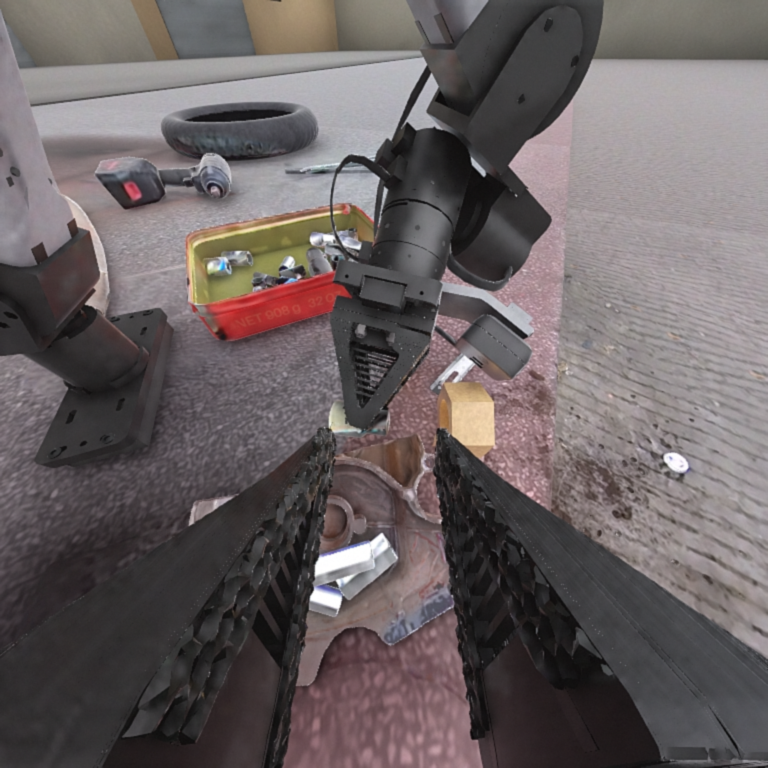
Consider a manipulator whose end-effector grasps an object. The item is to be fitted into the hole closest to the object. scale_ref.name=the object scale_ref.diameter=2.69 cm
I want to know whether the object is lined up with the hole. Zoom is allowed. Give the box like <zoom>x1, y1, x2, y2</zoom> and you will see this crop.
<zoom>330, 360, 510, 540</zoom>
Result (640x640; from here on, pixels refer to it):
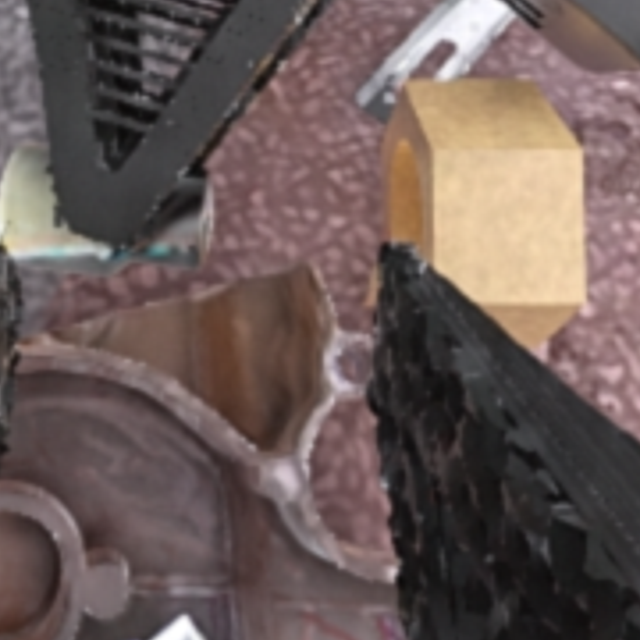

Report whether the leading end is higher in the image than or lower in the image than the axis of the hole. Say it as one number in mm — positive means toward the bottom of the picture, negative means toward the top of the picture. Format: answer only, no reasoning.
+2.3

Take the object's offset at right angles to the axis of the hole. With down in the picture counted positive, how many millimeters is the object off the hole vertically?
2.3 mm

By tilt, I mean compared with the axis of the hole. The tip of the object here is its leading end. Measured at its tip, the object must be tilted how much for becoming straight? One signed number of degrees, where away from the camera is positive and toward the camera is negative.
+8°

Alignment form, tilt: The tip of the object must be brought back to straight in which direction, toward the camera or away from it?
The tip must be brought back 8° away from the camera.

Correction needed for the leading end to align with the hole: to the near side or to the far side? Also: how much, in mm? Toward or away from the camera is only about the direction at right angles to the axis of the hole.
Hard to tell from this view: probably between 10.0 mm to the near side and 5.0 mm to the far side. I'd look again from closer, or from another side.

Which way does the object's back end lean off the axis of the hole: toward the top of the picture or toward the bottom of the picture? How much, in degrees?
Up, 6°

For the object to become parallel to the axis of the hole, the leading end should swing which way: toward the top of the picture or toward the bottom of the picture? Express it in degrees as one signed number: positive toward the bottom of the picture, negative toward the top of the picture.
-6
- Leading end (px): (206, 224)
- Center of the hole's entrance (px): (404, 213)
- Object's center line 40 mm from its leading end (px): (28, 204)
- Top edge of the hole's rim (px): (402, 139)
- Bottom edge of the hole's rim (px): (407, 288)
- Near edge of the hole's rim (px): (422, 212)
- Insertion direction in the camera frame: [1.00, 0.00, -0.01]
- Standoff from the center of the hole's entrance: 42.5 mm
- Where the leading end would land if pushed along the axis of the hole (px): (405, 224)
